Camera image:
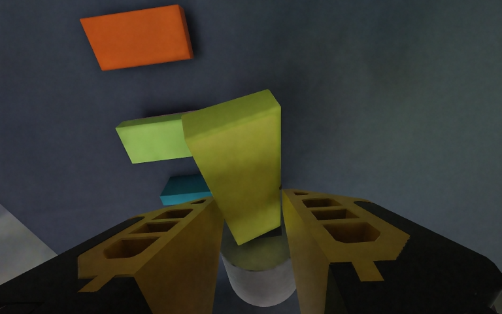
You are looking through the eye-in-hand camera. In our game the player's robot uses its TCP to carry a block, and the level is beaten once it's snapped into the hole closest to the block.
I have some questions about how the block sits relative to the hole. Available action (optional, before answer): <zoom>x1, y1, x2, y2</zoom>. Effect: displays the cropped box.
<zoom>130, 74, 370, 314</zoom>
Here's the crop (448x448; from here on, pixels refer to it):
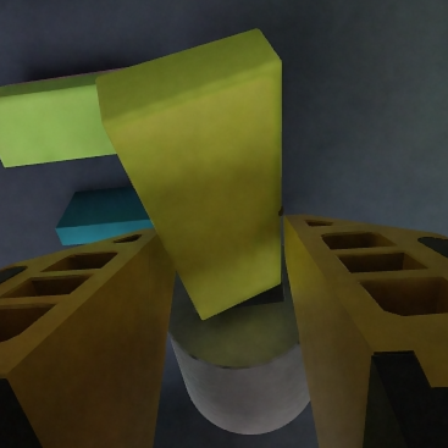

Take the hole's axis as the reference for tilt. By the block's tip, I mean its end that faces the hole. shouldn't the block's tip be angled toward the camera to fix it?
yes

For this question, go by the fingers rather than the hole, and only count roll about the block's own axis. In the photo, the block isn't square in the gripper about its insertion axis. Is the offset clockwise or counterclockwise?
Counterclockwise

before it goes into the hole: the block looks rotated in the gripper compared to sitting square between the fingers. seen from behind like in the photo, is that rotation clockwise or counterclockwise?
counterclockwise

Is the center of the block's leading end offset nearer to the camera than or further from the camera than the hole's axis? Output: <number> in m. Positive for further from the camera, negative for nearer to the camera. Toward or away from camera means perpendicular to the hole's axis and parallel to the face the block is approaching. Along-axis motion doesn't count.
-0.0044

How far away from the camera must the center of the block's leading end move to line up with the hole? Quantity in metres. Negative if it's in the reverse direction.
0.0044

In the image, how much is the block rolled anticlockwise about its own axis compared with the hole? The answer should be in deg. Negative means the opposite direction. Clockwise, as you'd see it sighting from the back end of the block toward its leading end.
18

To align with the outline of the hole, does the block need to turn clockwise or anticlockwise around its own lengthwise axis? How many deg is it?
clockwise, 18 degrees
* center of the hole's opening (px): (239, 290)
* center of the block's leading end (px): (237, 286)
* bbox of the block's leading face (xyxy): [193, 256, 280, 318]
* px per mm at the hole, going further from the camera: 2.2
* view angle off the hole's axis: 40 degrees
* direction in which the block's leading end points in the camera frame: [0.11, 0.64, 0.76]
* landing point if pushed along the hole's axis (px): (239, 300)
